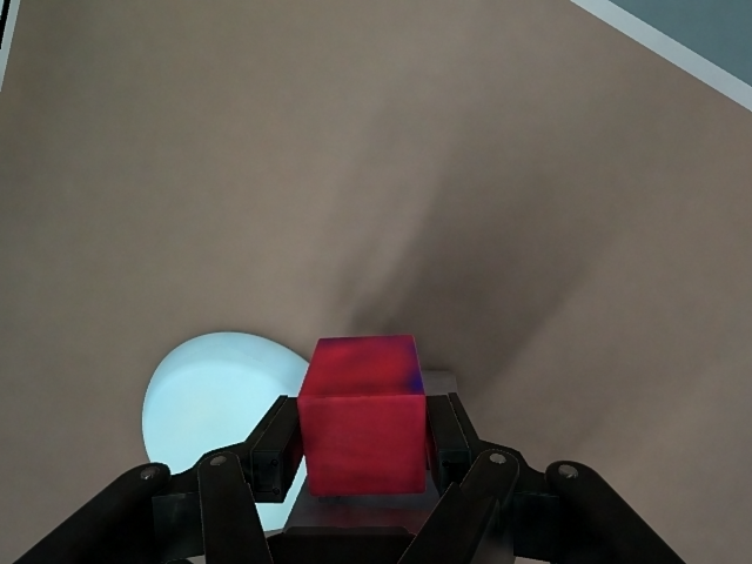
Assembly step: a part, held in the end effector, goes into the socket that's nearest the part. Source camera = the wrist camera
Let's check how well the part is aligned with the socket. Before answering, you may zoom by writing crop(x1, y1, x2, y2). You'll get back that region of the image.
crop(230, 264, 530, 564)
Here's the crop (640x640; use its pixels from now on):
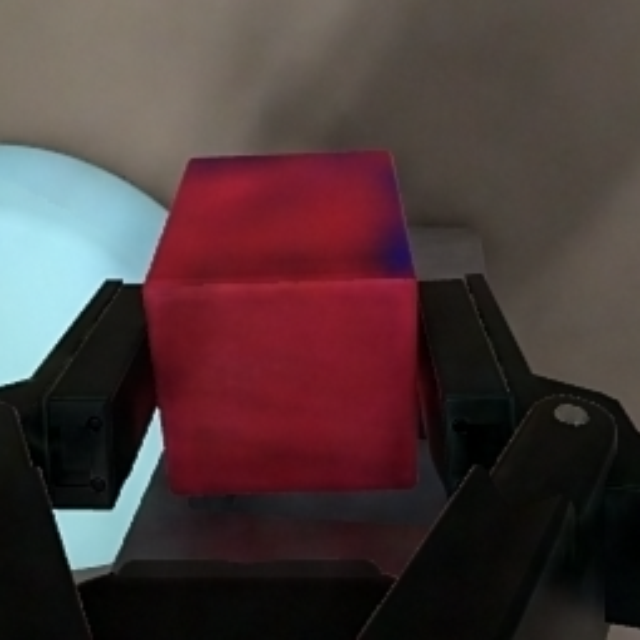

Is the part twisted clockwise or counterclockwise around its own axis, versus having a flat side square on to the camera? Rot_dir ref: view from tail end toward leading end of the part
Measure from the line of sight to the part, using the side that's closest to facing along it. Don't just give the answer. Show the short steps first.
Across its leading end, its midline runs from x=189, y=401 to x=404, y=395
Square to the camera, that would run from x=188, y=408 to x=403, y=389
So it's rolled about 4° clockwise
So: Clockwise

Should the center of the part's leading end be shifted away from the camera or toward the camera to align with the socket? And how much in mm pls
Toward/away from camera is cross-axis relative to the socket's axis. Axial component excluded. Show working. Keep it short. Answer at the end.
Leading end at x=296, y=398, socket at x=332, y=417
Gap along the axis ≈ 5.2 mm
Pushed straight in, it lands at x=298, y=418
Its miss has a component of 2.6 px away from the camera
Scale that way ≈ 3.14 px/mm
Offset = 2.6 / 3.14 = 0.8 mm
So: Toward, 0.8 mm

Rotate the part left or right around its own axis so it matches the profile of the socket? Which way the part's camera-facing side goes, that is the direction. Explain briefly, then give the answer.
Across its leading end, its midline runs from x=189, y=401 to x=404, y=395
Matched to the socket, that would run from x=192, y=391 to x=405, y=406
So it's rolled about 7° right
So: Left

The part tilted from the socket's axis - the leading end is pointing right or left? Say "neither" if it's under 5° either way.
neither

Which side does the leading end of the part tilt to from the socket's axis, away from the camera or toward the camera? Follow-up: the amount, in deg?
Away, 5°

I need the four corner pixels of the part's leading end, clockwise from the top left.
x=205, y=326, x=394, y=320, x=418, y=494, x=168, y=500

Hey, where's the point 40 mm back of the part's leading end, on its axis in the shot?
x=287, y=246

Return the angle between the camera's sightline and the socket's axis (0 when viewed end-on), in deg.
50°

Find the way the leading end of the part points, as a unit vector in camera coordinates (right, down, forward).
[0.05, 0.95, 0.31]

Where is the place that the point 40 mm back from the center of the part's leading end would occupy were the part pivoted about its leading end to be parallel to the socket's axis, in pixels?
x=285, y=237

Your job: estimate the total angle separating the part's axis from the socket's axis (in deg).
5°
